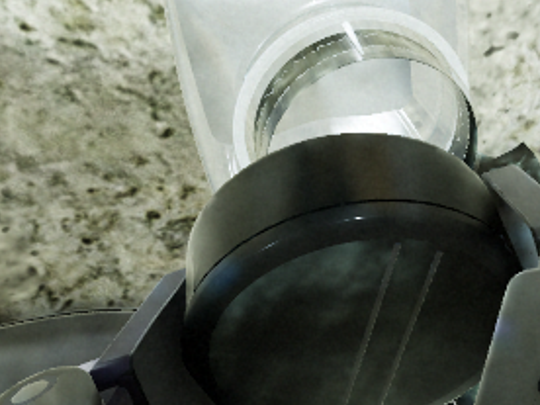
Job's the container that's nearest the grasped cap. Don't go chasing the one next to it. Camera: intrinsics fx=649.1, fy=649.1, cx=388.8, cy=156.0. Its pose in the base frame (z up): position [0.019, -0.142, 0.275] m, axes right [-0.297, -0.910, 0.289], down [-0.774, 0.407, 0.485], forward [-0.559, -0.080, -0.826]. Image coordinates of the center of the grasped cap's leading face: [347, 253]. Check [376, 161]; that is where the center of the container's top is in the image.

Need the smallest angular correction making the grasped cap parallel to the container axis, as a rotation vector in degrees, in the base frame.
[8, 6, 0]
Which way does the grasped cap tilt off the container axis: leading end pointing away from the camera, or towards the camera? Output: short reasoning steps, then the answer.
Leading end at [347, 253]
10 mm back along its center line: [355, 297]
If it were straight, that would be at [361, 290]
The difference has a component of 4.5 px away from the camera
At about 4.4 px/mm, that's 4.5 / 4.4 = 1.0 mm
Its tail end leans asin(1.0 / 10) = 6° that way, so its leading end points towards the camera
So: towards
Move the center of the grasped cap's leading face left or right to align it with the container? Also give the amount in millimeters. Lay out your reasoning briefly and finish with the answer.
Leading end at [347, 253], container at [376, 161]
Gap along the axis ≈ 23.0 mm
Pushed straight on, it lands at [321, 186]
Its miss has a component of 60.8 px left
Scale that way ≈ 4.81 px/mm
Offset = 60.8 / 4.81 = 12.6 mm
So: right, 12.6 mm
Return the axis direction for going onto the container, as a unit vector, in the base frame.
[0.00, 0.00, -1.00]
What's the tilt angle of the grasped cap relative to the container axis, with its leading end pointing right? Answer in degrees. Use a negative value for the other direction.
8
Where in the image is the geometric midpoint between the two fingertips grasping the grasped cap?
[354, 259]
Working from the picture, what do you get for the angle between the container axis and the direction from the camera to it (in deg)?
34 degrees
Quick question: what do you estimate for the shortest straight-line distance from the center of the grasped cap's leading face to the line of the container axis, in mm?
12.6 mm
